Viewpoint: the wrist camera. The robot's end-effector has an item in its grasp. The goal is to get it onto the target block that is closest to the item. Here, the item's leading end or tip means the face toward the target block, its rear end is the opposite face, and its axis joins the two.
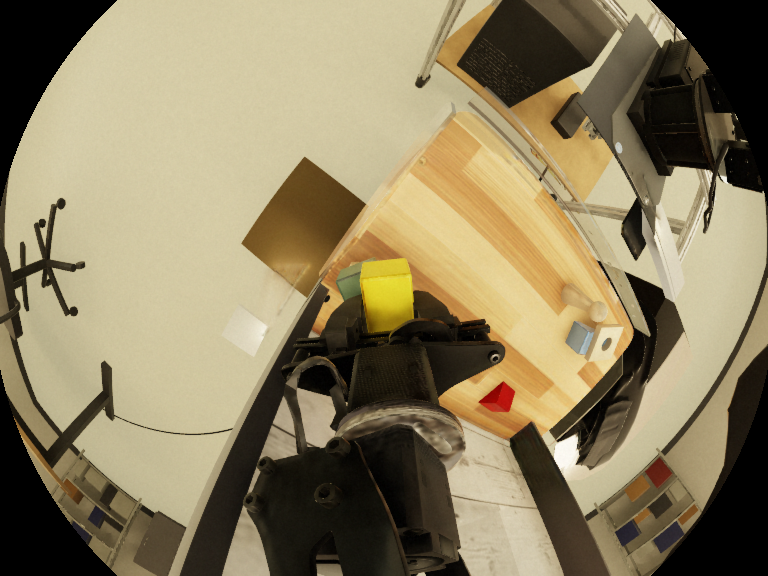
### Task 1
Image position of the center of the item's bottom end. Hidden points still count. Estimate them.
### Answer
(389,302)
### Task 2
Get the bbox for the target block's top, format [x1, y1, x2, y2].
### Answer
[334, 266, 390, 319]
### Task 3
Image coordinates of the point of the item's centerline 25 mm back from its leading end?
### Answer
(390,321)
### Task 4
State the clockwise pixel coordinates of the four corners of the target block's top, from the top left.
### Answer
(334,281), (375,266), (390,305), (351,319)
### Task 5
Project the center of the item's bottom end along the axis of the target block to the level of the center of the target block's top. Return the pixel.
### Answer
(389,300)
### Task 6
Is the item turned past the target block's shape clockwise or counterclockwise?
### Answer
clockwise
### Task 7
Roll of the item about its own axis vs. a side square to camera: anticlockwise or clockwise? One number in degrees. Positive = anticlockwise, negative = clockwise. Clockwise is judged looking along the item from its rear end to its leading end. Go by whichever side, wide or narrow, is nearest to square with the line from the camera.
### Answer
3
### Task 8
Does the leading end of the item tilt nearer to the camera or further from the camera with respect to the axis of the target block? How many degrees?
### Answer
nearer, 4 deg
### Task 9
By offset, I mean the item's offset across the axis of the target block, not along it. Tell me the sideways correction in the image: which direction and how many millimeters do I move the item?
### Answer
Left, 17.8 mm
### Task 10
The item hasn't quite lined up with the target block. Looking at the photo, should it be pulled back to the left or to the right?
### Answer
It should be pulled back to the left.
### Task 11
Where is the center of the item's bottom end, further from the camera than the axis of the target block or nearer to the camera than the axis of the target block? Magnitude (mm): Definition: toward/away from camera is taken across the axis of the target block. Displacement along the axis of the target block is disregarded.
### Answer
further, 5.5 mm
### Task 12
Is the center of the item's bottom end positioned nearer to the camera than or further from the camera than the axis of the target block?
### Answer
further
